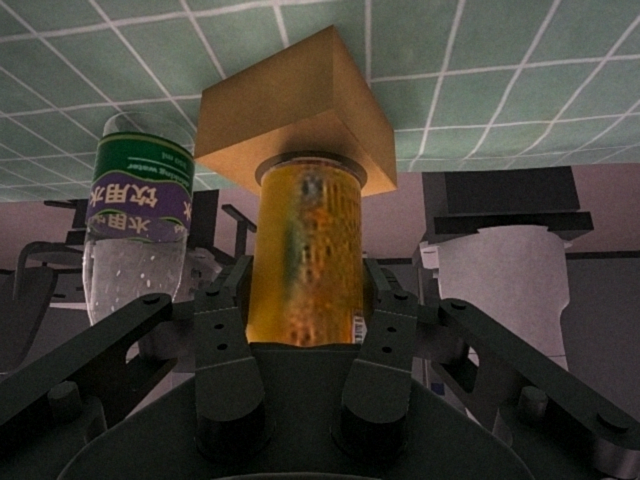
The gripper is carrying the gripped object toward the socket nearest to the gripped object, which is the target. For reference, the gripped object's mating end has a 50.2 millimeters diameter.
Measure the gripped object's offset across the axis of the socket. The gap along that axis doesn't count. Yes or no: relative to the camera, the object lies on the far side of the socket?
No
